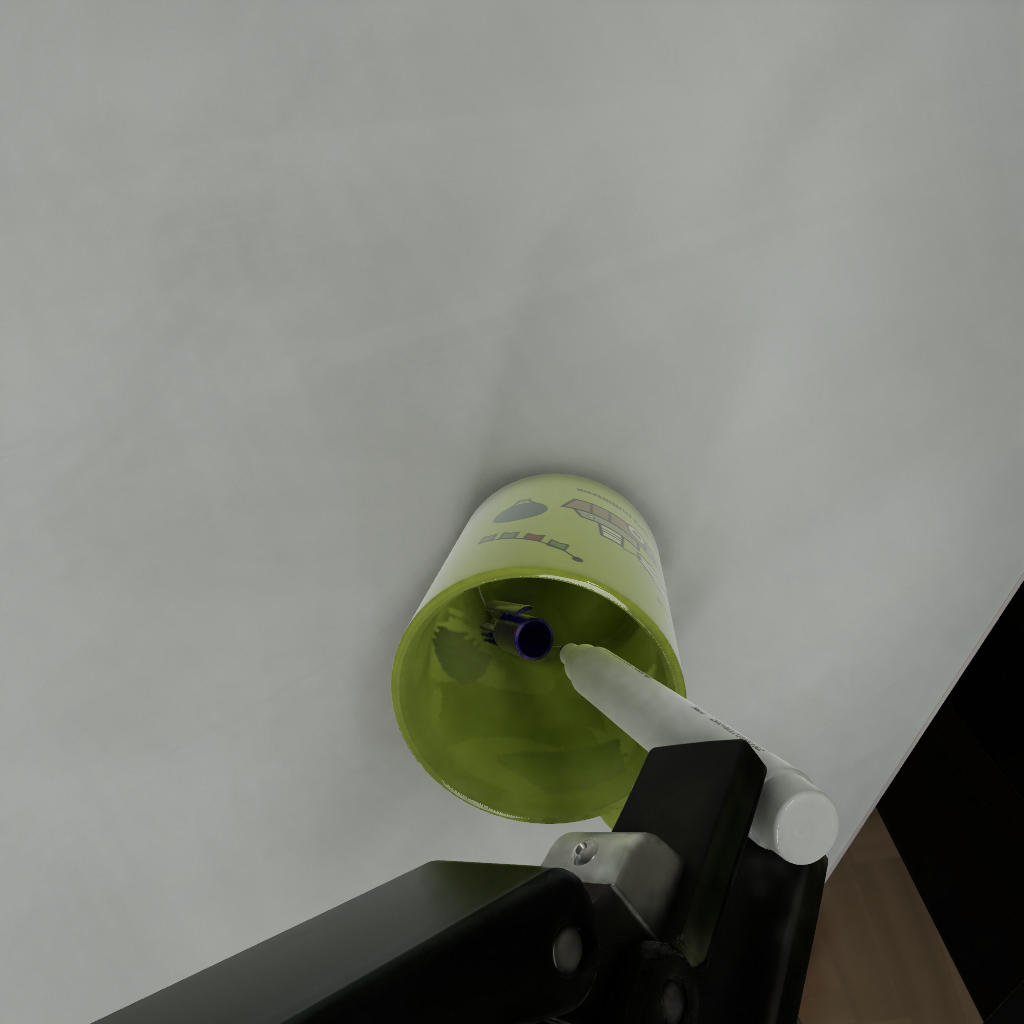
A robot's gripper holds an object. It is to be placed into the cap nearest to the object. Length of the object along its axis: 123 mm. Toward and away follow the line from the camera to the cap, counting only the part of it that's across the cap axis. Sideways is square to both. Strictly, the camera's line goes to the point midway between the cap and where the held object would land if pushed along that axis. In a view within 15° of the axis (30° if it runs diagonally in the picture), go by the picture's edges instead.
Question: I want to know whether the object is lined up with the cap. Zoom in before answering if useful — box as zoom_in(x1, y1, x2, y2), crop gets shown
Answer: zoom_in(500, 580, 620, 700)
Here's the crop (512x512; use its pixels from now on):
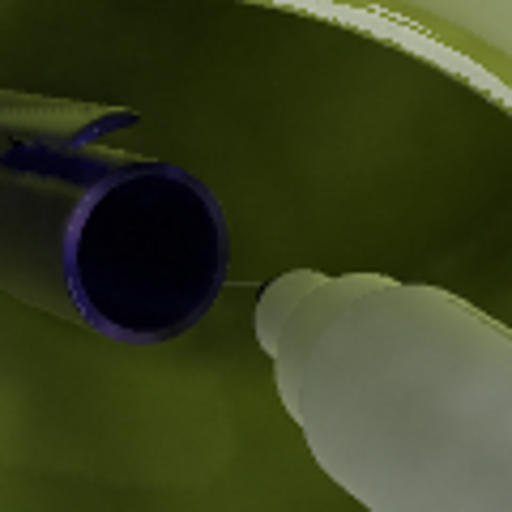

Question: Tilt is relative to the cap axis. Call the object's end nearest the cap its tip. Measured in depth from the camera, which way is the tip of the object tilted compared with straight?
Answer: Away from the camera

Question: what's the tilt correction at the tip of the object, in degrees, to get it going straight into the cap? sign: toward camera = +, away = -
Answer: +5°

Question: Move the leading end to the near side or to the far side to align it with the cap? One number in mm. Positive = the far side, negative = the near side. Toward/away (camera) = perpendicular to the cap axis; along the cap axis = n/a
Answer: 0.2

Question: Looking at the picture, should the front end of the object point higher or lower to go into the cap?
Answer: lower

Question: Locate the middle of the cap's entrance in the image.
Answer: (148,253)

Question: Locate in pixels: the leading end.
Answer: (267,293)

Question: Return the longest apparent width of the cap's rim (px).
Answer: 158 px

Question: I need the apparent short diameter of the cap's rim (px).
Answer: 139 px

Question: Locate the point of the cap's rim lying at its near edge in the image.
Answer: (80,230)

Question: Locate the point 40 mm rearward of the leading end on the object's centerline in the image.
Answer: (469,441)

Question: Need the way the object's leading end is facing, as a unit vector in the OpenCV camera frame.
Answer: [-0.26, -0.05, 0.96]

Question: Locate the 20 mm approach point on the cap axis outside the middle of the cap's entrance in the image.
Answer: (252,287)

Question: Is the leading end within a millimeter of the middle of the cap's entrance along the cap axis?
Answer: no

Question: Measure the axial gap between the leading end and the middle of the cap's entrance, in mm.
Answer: 23.0 mm

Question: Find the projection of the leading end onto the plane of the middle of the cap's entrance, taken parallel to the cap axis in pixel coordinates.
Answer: (147,253)
